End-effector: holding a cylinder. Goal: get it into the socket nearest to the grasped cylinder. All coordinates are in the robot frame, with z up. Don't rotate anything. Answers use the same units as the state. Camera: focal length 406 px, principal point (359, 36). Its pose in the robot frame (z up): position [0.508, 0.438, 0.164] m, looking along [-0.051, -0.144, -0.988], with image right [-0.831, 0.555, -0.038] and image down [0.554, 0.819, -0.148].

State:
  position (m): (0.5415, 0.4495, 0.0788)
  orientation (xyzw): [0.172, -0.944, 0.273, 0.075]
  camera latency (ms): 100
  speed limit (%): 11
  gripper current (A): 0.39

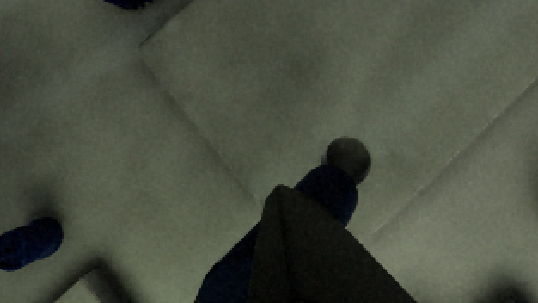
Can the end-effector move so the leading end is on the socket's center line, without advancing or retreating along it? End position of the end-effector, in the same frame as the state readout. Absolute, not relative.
(0.5371, 0.4475, 0.0788)
